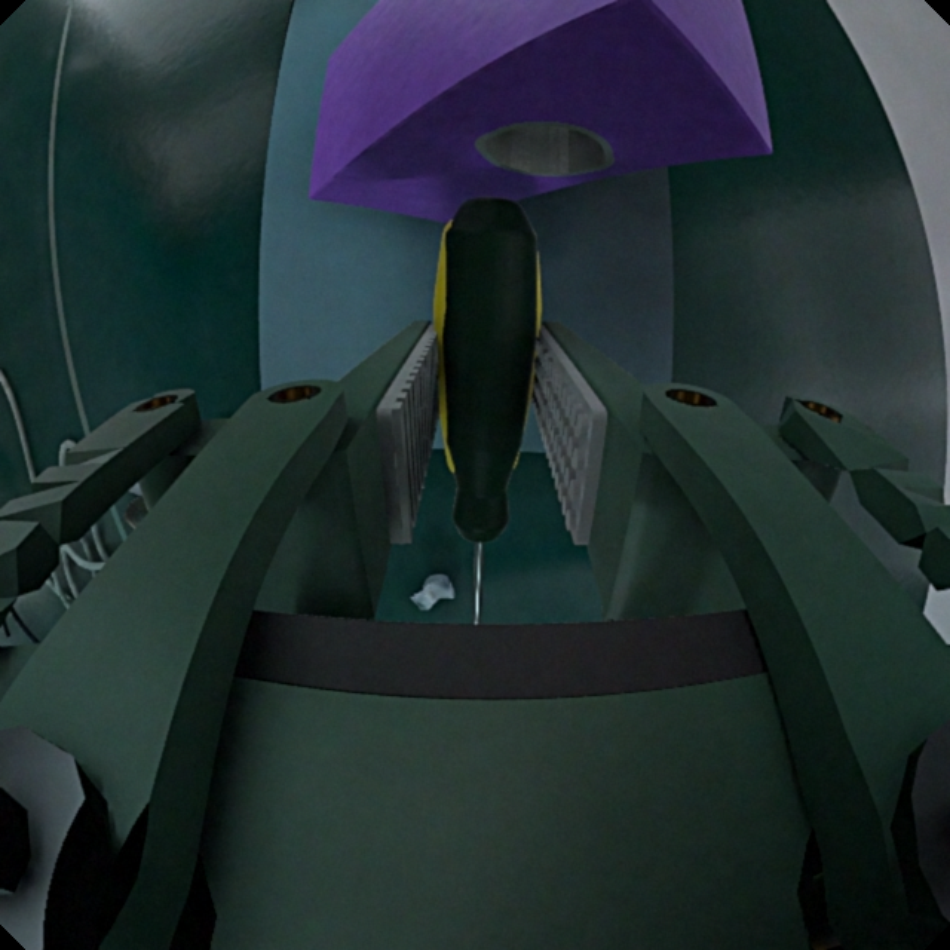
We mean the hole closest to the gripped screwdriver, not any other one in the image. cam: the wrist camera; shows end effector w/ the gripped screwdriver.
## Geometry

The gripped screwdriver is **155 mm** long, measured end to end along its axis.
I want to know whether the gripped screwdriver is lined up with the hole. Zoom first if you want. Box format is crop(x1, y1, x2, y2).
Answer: crop(240, 100, 760, 620)
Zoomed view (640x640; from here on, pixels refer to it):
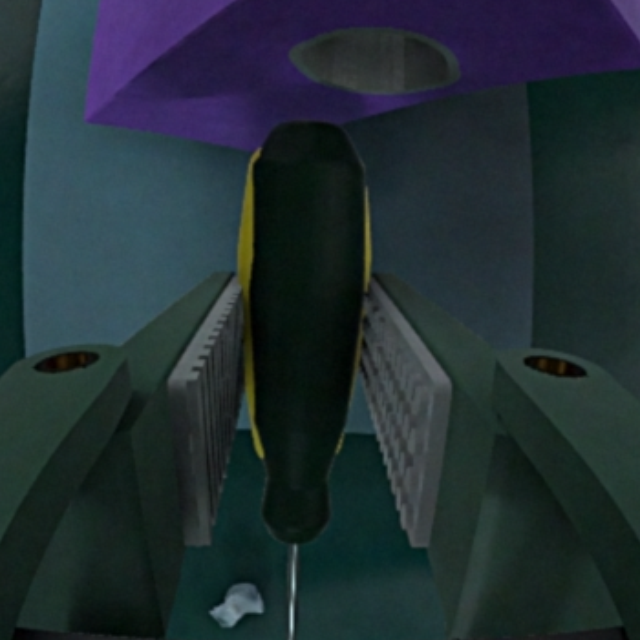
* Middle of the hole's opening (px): (376, 64)
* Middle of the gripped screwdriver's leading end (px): (309, 120)
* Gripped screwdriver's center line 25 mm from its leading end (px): (305, 240)
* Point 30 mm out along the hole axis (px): (373, 208)
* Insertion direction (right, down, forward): [0.04, -0.97, -0.26]
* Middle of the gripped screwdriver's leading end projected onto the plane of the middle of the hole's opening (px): (311, 74)
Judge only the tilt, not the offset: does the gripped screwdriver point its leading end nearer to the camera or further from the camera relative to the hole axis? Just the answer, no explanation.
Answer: Nearer
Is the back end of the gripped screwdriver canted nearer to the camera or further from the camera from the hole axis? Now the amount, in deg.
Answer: 9 degrees further
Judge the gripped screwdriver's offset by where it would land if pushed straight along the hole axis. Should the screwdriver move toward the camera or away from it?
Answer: toward
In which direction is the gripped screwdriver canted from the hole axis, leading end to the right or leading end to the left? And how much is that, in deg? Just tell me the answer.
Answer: 0 degrees
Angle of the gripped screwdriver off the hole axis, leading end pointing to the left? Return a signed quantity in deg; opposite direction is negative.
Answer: 0
